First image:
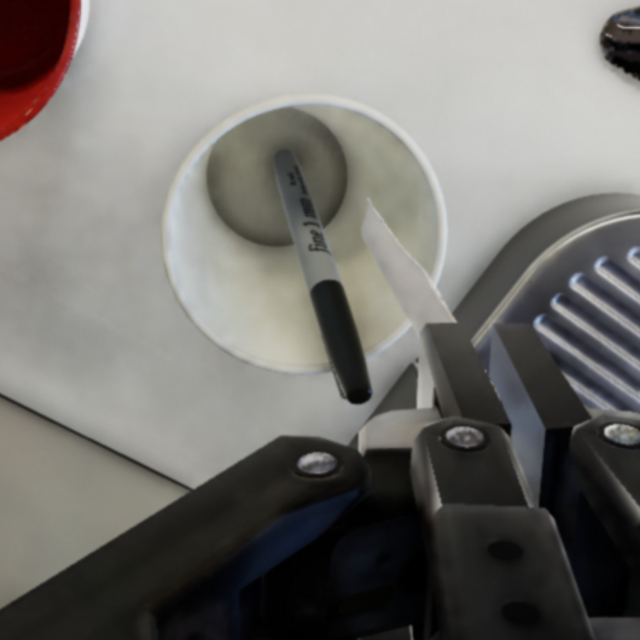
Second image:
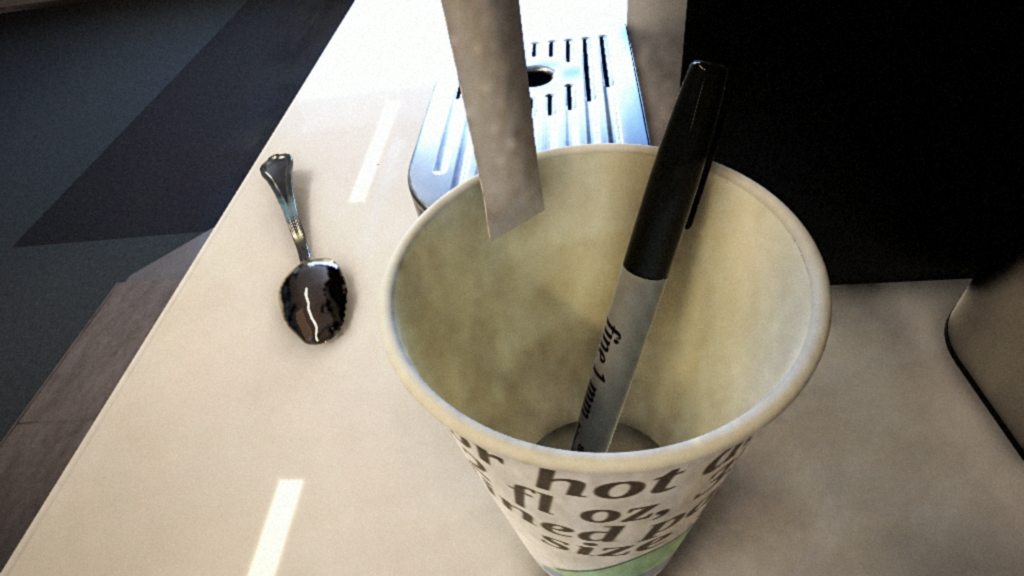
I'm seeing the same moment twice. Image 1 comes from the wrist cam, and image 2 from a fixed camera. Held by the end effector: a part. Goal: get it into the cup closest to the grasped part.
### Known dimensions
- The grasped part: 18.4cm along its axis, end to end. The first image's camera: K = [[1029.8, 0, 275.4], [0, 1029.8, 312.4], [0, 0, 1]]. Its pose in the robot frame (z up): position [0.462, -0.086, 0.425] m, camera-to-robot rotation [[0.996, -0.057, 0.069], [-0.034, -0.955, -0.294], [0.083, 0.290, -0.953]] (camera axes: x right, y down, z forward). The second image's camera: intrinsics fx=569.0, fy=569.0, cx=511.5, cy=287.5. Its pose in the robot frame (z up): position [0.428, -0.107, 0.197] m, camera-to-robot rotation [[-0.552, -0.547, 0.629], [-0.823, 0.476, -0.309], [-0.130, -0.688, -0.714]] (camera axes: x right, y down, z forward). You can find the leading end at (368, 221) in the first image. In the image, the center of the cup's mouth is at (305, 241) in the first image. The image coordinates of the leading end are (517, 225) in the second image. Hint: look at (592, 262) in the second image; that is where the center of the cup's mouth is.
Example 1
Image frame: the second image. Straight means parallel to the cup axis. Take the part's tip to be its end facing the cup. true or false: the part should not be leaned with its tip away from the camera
true
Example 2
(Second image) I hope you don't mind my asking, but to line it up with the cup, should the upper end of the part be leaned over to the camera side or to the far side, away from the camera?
Far side
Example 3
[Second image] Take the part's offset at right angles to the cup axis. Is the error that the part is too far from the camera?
Yes
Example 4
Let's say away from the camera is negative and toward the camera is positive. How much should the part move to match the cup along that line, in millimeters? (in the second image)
+13 mm
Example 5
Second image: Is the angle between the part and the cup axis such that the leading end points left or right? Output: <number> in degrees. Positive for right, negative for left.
-0.4
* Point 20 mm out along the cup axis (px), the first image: (313, 256)
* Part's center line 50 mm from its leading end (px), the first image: (387, 255)
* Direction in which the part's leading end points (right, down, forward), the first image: [-0.01, -0.26, 0.97]
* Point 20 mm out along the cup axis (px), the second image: (589, 182)
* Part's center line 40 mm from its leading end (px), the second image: (490, 53)
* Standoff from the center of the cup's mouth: 1 mm
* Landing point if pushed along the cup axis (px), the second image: (518, 228)
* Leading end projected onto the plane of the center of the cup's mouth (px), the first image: (367, 221)
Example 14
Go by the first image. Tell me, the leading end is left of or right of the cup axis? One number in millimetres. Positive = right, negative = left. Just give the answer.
19
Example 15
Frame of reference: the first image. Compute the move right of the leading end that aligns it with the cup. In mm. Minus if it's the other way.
-19
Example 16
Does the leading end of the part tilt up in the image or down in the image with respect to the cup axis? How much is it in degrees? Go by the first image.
Down, 1.9°
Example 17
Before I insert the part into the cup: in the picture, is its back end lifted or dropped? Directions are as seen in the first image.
Lifted
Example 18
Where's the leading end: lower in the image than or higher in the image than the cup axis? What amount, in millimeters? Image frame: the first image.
Higher, 6 mm
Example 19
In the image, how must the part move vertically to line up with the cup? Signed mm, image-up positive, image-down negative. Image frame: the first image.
-6 mm
